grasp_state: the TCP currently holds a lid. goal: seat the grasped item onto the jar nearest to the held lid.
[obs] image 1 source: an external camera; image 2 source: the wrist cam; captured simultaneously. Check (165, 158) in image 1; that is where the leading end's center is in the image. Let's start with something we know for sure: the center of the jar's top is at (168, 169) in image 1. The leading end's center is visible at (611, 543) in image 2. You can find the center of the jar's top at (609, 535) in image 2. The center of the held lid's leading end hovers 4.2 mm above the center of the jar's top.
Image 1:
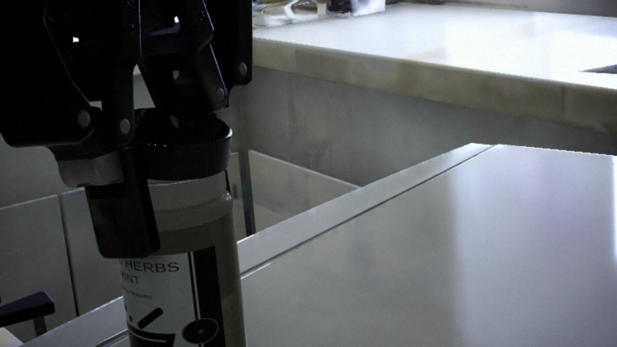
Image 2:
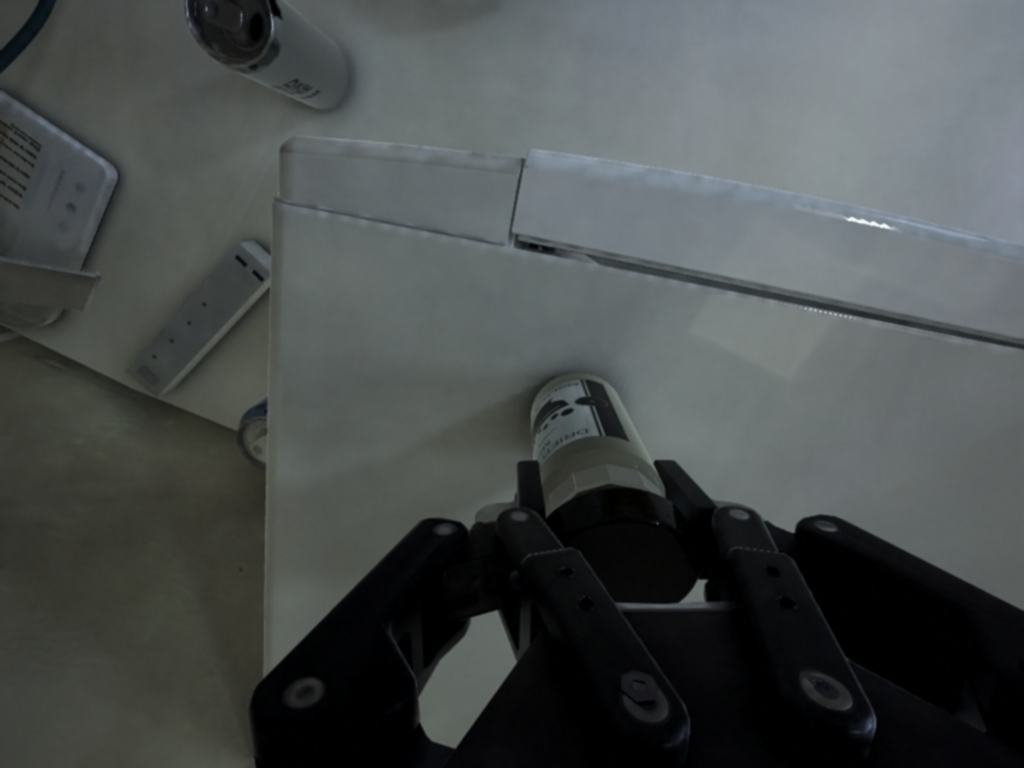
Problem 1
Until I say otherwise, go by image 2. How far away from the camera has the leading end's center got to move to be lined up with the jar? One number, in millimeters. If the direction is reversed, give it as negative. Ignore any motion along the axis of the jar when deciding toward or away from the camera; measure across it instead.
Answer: 0.4
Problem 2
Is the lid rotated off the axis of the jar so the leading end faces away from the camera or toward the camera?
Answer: Toward
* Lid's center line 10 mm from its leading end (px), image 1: (167, 130)
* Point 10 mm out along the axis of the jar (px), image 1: (165, 141)
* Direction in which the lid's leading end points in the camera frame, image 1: [-0.10, 0.94, 0.34]
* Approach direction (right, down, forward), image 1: [0.07, 0.96, 0.28]
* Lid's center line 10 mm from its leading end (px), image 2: (617, 572)
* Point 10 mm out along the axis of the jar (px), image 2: (615, 558)
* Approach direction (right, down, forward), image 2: [0.01, -0.36, 0.93]
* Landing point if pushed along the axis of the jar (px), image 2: (608, 533)
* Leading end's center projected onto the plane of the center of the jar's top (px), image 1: (167, 169)
